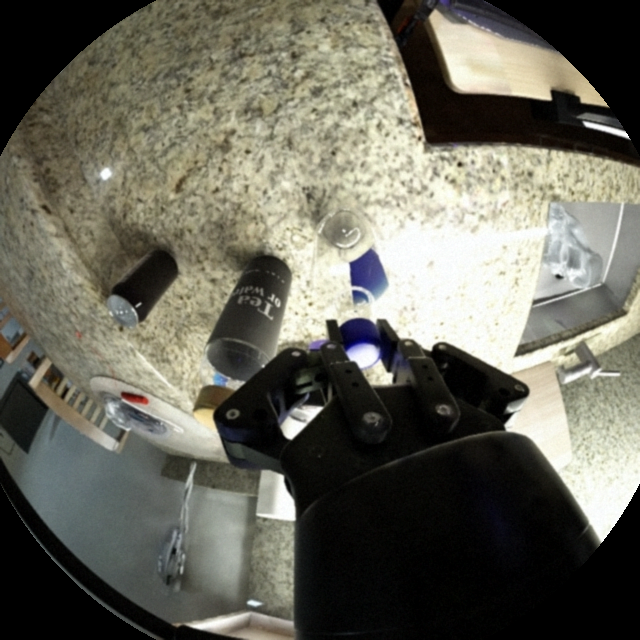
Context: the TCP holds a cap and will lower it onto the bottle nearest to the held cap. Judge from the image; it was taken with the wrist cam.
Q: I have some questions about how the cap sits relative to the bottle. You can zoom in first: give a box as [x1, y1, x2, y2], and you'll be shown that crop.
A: [300, 290, 400, 390]
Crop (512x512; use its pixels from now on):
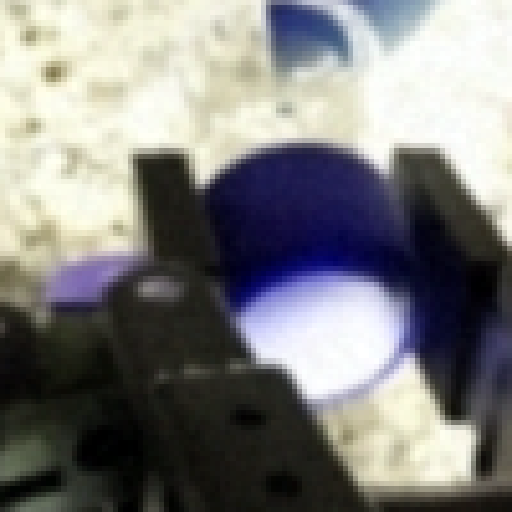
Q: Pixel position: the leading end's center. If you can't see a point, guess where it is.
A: (291, 232)
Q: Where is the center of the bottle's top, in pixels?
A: (284, 166)
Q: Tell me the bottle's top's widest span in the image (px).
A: 185 px
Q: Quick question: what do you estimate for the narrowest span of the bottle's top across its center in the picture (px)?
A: 136 px
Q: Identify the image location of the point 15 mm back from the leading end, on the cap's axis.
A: (310, 310)
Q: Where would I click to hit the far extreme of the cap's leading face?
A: (299, 312)
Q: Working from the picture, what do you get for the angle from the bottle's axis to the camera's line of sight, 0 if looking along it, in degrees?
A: 42.4°
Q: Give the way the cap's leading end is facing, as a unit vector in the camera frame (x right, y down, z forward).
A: [-0.04, -0.59, 0.80]
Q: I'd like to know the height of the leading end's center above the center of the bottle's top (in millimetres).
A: 10.7 mm
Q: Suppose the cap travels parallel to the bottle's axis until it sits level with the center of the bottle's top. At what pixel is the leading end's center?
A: (286, 178)
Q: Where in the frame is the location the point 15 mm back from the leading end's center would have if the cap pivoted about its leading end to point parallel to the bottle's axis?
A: (299, 318)
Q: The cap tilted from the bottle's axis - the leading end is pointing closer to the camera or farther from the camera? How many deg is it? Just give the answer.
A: Farther, 4.3°
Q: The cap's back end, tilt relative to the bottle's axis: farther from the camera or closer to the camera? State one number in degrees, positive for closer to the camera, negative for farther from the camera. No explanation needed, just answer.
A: 4.3
